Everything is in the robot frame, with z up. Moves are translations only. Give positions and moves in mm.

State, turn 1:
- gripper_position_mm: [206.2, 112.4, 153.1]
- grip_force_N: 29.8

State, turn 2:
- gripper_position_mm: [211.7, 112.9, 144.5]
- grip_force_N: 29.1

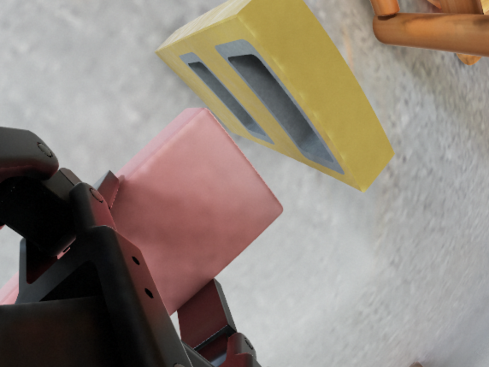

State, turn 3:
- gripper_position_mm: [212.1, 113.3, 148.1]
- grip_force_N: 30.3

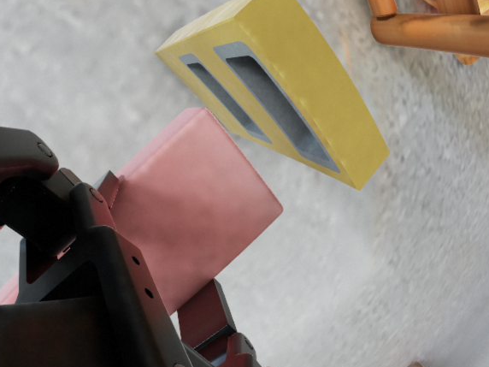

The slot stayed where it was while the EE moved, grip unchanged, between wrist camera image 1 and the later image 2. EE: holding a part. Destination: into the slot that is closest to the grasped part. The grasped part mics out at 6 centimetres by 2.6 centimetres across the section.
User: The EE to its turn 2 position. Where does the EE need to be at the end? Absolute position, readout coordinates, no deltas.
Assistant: [211.7, 112.9, 144.5]
